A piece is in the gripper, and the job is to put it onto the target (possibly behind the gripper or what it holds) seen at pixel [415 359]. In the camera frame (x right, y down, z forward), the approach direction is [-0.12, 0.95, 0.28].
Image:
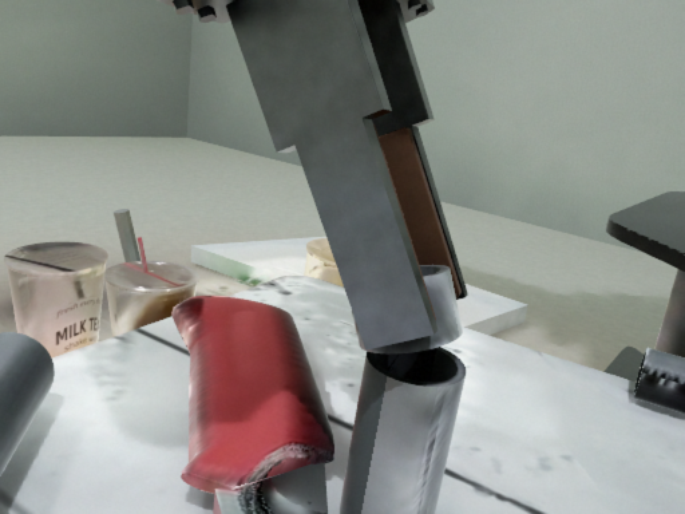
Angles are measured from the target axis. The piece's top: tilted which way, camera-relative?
Away from the camera.

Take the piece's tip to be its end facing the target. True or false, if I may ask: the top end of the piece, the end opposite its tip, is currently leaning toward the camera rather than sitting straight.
False

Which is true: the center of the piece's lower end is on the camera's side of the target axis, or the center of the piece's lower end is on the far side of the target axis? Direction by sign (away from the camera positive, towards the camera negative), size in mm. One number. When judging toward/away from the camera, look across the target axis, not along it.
1

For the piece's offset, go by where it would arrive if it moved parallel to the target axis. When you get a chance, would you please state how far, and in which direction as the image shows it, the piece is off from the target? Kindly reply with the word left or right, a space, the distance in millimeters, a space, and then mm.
left 2 mm

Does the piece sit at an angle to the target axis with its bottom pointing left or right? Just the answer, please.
right

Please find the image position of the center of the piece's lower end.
(411, 340)

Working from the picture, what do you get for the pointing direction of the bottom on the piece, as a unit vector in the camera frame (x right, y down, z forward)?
[0.18, 0.98, 0.08]

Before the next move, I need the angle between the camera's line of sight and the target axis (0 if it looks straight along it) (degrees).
65.0°

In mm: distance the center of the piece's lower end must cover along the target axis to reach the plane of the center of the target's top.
5 mm

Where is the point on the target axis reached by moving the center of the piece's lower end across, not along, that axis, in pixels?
(418, 342)

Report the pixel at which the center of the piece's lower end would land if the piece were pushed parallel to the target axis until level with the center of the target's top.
(408, 357)

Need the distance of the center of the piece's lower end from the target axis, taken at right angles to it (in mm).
2 mm
